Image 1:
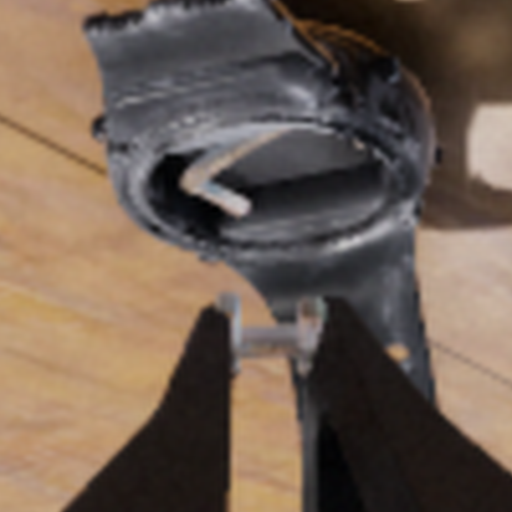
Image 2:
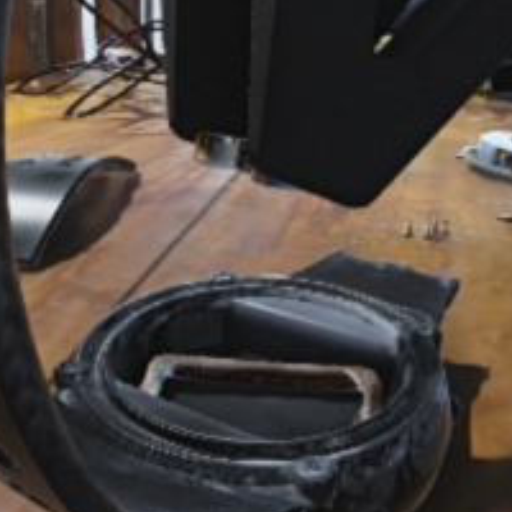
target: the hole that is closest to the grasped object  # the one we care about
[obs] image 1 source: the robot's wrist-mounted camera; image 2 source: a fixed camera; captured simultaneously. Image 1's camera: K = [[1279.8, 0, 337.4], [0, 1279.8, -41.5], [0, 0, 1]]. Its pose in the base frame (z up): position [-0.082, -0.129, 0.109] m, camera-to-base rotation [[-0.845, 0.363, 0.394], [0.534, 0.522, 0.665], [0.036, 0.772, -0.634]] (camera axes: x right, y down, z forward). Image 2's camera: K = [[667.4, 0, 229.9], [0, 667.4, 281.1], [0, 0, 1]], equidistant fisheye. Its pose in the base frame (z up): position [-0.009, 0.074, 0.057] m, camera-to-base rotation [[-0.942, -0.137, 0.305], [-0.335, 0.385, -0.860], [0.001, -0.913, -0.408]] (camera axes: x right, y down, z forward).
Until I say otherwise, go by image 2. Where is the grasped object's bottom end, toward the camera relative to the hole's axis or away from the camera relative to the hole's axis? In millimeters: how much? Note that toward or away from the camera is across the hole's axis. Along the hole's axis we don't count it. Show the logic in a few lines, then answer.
Image 2: leading end at [274, 180], hole at [259, 350]
Image 1: leading end at [269, 324], hole at [271, 192]
Let g be the gap along the axis, d the offset away from image 2's camera, and s the offset to the right in image 2
s ≈ 1.3 mm
In image 2 it looks 18.7 mm out along the axis: 0.87 g + 0.5 d = 18.7
In image 1 it looks 17.3 mm out along the axis: 0.87 g - 0.31 d - 0.38 s = 17.3
Solving: g = 20.9 mm, d = 1.1 mm
=> away, 1.1 mm
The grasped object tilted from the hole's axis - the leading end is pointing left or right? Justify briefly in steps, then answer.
Leading end at [274, 180]
10 mm back along its center line: [293, 92]
If it were straight, that would be at [276, 90]
The difference has a component of 17.6 px right
At about 9.24 px/mm, that's 17.6 / 9.24 = 1.9 mm
Its rear end leans asin(1.9 / 10) = 11° that way, so its leading end points left
=> left
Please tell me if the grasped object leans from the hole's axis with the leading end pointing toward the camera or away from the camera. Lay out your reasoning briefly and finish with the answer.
If it were straight, the grasped object would be seen about 75° from end-on
It's seen about 85° from end-on
Its rear end leans 85 - 75 = 10° away from the camera, so its leading end points toward the camera
=> toward
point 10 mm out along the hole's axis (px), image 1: [271, 255]
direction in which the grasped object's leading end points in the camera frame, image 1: [-0.03, -0.58, 0.81]
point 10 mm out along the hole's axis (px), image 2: [260, 274]
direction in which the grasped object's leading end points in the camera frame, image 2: [-0.20, 0.95, 0.25]
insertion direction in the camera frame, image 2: [0.00, 0.91, 0.41]
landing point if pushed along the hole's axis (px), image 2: [270, 344]
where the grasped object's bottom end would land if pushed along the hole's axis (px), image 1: [269, 185]
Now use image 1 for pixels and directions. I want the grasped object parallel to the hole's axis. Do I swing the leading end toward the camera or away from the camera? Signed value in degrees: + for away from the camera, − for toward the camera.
-15
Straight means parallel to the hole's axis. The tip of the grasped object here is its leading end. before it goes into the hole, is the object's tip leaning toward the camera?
no
